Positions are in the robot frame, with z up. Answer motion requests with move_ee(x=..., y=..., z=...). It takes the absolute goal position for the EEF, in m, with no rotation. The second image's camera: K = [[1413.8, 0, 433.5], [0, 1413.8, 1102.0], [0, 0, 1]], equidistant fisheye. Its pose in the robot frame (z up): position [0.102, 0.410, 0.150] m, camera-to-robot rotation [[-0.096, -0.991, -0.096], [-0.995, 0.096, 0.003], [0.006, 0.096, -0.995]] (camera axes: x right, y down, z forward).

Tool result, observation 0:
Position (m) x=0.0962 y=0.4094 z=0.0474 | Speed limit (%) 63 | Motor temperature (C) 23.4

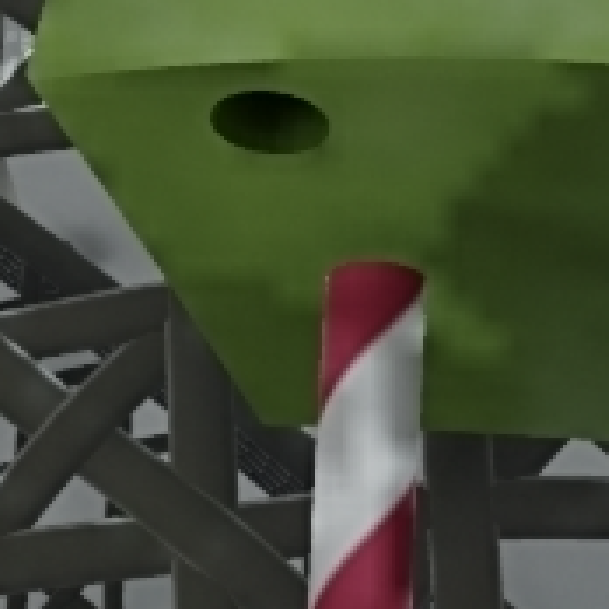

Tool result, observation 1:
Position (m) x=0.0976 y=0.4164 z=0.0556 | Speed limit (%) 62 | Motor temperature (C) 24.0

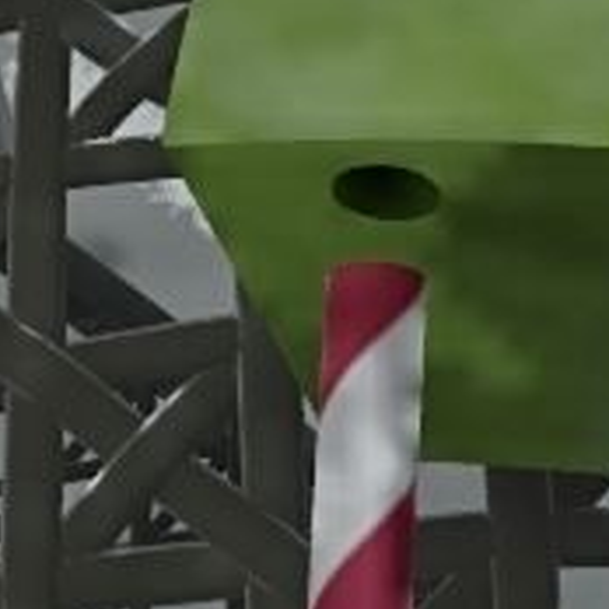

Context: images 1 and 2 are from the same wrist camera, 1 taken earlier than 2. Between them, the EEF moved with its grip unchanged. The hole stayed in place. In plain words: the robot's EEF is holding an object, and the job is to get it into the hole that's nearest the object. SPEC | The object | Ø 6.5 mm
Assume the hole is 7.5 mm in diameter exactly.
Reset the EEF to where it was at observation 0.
move_ee(x=0.0962, y=0.4094, z=0.0474)

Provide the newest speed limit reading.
62%

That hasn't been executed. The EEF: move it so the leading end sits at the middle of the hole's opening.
move_ee(x=0.1042, y=0.4151, z=0.0561)
